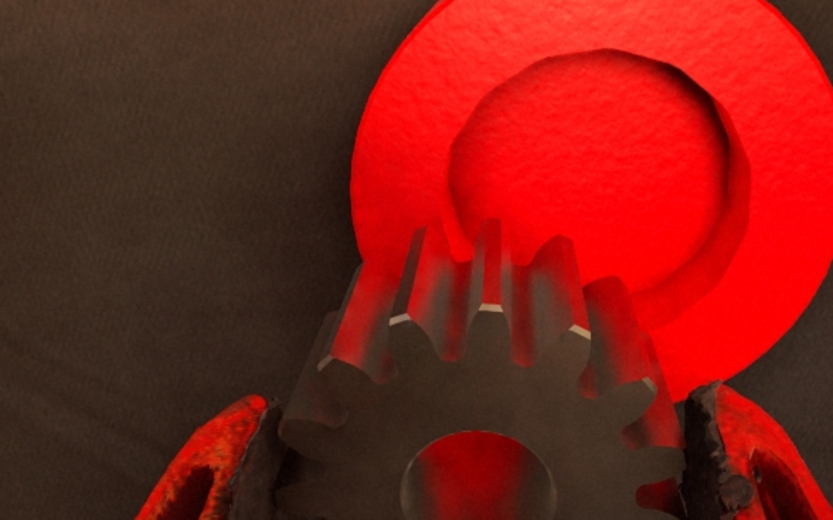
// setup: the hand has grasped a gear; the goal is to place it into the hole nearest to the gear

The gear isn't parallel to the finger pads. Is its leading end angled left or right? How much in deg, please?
0°
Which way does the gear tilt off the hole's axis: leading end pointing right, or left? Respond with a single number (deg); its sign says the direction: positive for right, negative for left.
-1
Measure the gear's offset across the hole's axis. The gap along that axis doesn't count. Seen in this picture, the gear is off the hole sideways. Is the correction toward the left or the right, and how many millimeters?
Toward the right, 16 mm
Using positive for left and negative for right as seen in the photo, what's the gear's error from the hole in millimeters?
+16 mm
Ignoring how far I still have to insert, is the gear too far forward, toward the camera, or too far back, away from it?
It's too far back.
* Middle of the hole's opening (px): x=593, y=203
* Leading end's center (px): x=483, y=375
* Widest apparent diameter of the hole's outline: 312 px
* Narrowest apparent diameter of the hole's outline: 289 px
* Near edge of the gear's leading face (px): x=471, y=216
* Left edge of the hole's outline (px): x=440, y=211
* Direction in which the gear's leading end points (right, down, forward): [0.07, -0.35, 0.94]
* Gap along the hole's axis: 27 mm
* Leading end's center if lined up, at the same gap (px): x=609, y=274
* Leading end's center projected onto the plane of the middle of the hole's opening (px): x=491, y=289
